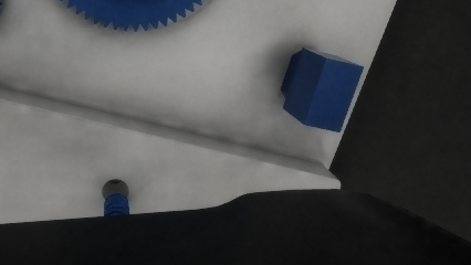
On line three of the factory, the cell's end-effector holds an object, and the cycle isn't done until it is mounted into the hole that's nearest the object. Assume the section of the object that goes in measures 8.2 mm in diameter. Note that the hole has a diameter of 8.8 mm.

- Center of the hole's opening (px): (115, 191)
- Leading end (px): (116, 203)
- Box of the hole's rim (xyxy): [102, 179, 128, 203]
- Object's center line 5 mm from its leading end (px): (116, 211)
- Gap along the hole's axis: 3.1 mm
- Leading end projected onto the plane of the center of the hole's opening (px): (116, 198)
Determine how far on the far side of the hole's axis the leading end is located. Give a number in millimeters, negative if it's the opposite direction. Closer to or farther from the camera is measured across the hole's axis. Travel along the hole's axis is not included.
+2.6
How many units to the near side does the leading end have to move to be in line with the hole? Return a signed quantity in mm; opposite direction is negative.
+2.6
